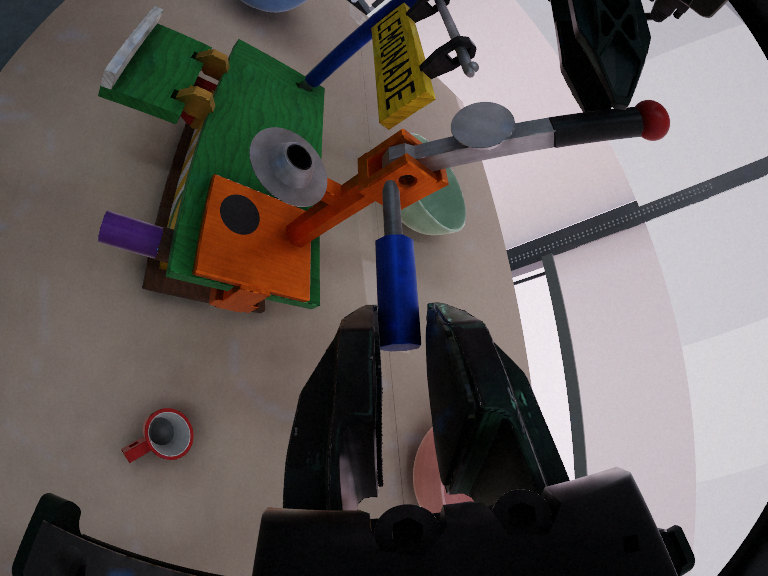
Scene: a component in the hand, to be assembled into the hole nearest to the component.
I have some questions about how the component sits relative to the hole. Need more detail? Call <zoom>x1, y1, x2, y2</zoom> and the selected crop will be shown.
<zoom>320, 110, 470, 260</zoom>
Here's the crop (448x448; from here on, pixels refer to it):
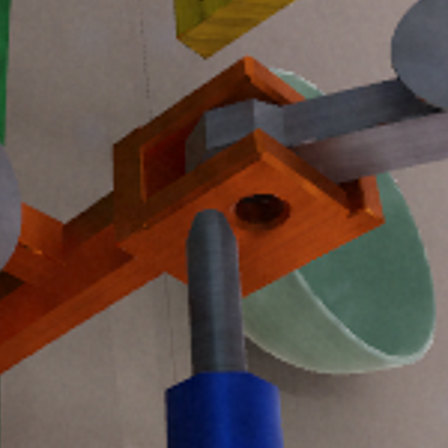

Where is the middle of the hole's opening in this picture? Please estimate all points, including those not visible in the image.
[259, 212]

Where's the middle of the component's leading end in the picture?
[209, 216]

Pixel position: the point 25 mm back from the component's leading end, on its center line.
[221, 402]

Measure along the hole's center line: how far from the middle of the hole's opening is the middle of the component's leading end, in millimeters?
7 mm

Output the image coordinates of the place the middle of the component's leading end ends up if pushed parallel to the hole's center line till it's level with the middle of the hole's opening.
[205, 172]

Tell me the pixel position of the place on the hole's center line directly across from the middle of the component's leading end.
[264, 255]

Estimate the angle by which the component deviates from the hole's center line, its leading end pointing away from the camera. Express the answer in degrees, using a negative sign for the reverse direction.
0

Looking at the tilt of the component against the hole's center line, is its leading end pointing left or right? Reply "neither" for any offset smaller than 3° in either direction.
neither

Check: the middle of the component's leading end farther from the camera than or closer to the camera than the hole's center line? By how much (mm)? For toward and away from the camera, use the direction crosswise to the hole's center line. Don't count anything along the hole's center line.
Closer, 9 mm
